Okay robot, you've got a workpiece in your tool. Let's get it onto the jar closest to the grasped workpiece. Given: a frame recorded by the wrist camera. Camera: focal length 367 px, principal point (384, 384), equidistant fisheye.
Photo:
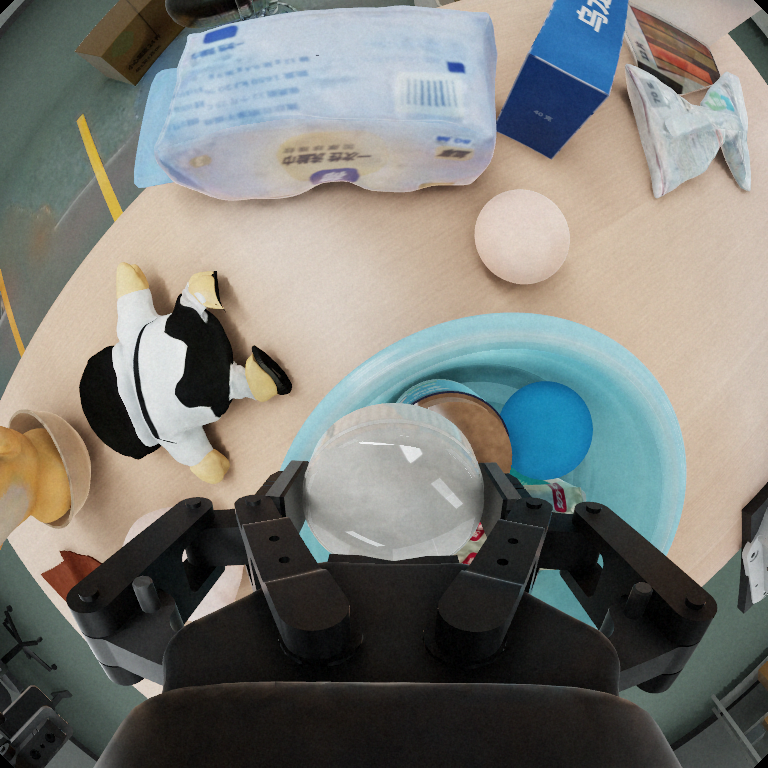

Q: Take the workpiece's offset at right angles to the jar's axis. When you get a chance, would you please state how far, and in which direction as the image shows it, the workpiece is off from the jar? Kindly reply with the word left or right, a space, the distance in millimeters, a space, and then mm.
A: left 28 mm
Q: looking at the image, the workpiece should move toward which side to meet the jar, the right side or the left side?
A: the right side
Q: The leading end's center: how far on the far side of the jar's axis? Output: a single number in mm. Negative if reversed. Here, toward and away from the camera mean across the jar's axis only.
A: -9
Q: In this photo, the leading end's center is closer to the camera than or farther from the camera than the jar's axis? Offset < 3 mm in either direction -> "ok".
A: Closer
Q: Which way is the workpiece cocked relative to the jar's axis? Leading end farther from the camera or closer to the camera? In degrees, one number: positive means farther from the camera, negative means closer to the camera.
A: -11
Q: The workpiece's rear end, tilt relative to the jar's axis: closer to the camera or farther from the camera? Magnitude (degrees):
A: 11° farther
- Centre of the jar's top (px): (452, 463)
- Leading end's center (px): (393, 480)
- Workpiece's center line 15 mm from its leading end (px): (393, 501)
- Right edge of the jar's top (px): (512, 449)
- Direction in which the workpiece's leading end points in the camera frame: [0.02, -0.33, 0.94]
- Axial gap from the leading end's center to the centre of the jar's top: 28 mm
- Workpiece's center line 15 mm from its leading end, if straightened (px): (392, 495)
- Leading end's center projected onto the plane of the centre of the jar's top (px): (394, 457)
